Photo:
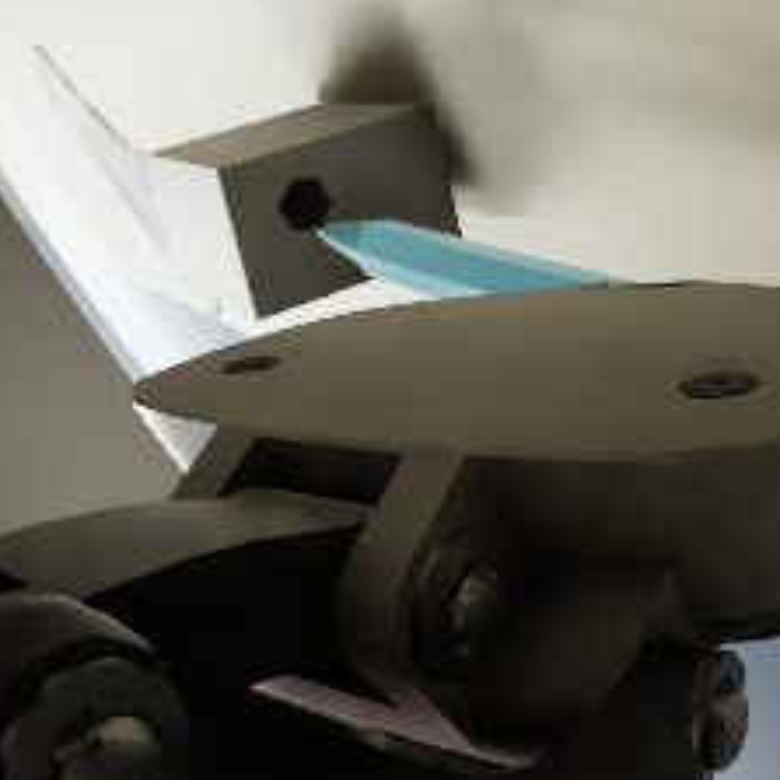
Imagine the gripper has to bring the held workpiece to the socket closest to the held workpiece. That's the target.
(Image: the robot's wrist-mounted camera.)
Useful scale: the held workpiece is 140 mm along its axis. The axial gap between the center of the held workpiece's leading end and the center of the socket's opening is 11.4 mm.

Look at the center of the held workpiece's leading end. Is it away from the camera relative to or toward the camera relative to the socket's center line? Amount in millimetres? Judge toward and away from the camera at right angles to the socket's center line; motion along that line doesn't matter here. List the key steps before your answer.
Leading end at [317, 229], socket at [305, 204]
Gap along the axis ≈ 11.4 mm
Pushed straight in, it lands at [289, 220]
Its miss has a component of 11.0 px toward the camera
Scale that way ≈ 5.98 px/mm
Offset = 11.0 / 5.98 = 1.8 mm
=> 1.8 mm toward
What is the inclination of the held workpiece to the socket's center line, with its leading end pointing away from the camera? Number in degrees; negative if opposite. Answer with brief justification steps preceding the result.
If it were straight, the held workpiece would be seen about 23° from end-on
It's seen about 36° from end-on
Its rear end leans 36 - 23 = 13° away from the camera, so its leading end points toward the camera
=> -13
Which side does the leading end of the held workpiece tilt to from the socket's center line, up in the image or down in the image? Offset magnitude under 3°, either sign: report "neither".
neither
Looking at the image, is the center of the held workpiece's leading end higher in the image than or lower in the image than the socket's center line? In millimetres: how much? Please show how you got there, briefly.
Leading end at [317, 229], socket at [305, 204]
Gap along the axis ≈ 11.4 mm
Pushed straight in, it lands at [289, 220]
Its miss has a component of 19.7 px down in the image
Scale that way ≈ 6.44 px/mm
Offset = 19.7 / 6.44 = 3.1 mm
=> 3.1 mm lower
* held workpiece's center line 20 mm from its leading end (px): [404, 254]
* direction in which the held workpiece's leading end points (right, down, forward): [-0.59, -0.11, 0.80]
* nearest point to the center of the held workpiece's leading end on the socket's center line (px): [334, 211]
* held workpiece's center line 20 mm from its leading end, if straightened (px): [377, 246]
